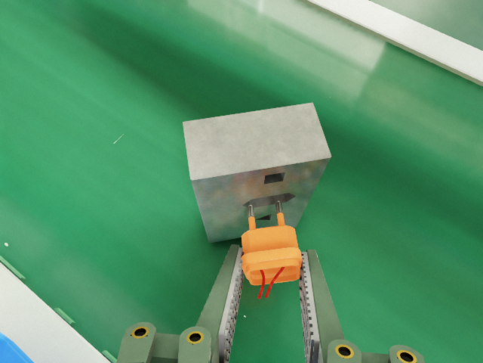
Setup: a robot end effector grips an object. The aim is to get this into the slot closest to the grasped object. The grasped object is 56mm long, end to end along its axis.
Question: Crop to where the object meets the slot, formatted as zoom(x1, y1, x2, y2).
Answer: zoom(180, 130, 360, 310)
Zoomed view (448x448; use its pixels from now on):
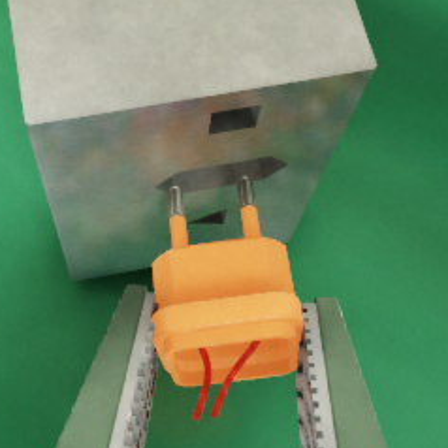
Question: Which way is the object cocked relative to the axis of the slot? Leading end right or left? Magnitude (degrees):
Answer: right, 5°
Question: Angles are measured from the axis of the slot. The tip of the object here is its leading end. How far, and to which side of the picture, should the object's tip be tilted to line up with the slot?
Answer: 5° to the left
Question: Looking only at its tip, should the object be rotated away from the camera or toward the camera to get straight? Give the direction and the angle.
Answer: Toward the camera, 9°
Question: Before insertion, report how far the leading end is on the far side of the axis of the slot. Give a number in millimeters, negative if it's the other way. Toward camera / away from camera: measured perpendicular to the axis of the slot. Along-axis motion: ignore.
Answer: -3.5
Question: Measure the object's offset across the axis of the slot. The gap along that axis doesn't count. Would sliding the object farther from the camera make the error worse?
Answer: No
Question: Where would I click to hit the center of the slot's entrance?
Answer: [221, 176]
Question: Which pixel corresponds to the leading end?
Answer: [208, 182]
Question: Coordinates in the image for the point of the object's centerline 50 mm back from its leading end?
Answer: [235, 380]
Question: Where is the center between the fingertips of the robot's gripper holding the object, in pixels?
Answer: [228, 342]
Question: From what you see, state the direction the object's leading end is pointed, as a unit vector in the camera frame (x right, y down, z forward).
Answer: [-0.08, -0.83, 0.55]
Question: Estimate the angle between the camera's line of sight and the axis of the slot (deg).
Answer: 69°
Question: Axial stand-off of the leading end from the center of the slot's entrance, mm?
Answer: 2.3 mm
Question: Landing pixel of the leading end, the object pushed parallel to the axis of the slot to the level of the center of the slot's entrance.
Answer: [206, 174]
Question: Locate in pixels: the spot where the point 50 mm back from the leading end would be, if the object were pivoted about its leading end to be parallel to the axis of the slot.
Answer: [255, 384]
